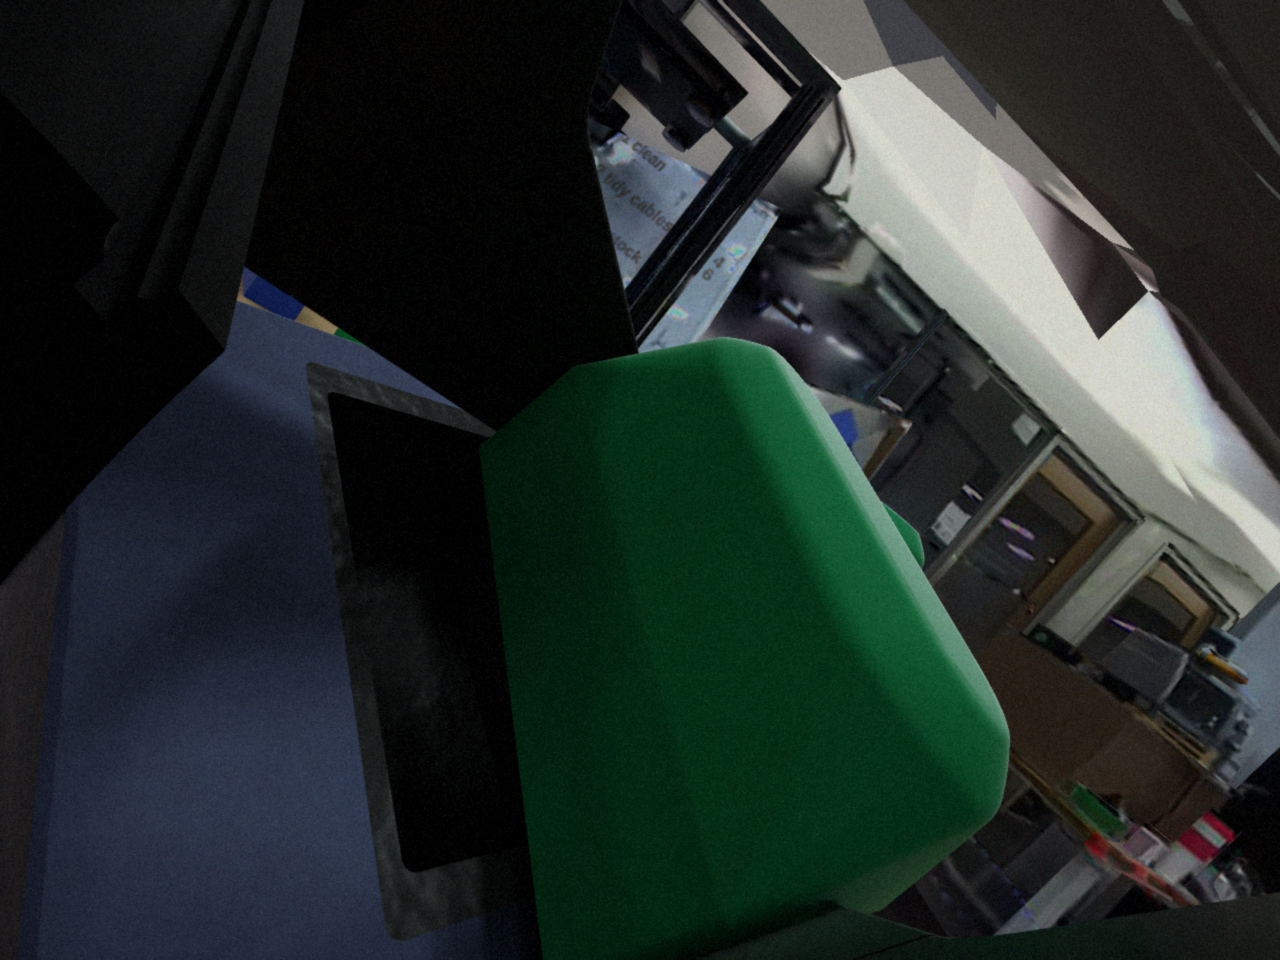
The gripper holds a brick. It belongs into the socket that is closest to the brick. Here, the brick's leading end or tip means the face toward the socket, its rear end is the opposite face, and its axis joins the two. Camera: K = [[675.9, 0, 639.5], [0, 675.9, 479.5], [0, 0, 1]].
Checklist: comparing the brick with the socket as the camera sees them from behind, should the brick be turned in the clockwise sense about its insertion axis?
No
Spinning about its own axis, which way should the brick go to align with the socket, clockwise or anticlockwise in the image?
It should go anticlockwise.
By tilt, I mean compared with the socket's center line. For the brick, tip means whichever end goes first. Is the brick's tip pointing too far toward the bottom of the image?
No
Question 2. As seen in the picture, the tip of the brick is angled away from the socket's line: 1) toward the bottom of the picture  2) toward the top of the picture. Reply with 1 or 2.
2
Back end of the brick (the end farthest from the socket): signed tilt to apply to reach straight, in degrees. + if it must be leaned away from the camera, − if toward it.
-4.6°
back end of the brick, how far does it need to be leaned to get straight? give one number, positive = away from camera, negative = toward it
-4.6°
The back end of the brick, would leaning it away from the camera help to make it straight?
No
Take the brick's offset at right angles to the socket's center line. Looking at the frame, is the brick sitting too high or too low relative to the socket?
Too low
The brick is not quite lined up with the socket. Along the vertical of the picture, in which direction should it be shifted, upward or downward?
Upward
